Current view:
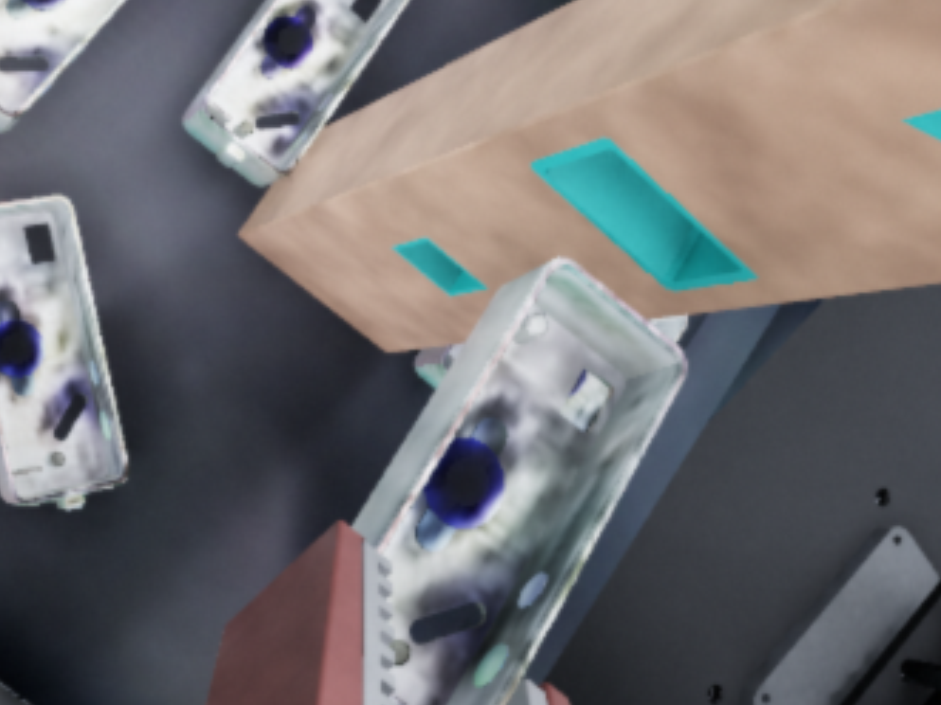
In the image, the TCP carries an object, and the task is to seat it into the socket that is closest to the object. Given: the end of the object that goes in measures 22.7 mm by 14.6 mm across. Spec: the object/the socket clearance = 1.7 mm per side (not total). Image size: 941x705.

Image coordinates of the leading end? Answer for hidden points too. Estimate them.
(603, 310)
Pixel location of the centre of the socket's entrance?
(640, 220)
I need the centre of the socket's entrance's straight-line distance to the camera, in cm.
20.4 cm
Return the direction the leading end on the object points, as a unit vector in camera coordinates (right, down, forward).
[0.49, -0.80, 0.34]
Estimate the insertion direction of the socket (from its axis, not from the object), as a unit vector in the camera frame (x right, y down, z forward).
[0.50, -0.82, 0.26]
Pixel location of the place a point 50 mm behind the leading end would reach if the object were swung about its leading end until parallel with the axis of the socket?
(399, 652)
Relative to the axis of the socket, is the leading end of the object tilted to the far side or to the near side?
Far side
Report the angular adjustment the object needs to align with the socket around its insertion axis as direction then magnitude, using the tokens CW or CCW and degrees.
CW 6.6
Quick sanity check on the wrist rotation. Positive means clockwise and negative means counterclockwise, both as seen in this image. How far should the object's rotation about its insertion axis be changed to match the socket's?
6.6°
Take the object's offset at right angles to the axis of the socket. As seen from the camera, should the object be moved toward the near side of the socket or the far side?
far
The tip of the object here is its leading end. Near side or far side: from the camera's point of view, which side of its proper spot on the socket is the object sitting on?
Near side
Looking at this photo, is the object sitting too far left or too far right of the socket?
It's sitting too far right.
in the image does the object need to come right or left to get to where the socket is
left
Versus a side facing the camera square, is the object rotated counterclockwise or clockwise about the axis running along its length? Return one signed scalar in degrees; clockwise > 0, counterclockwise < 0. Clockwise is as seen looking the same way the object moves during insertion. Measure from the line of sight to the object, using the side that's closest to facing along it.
+19.2
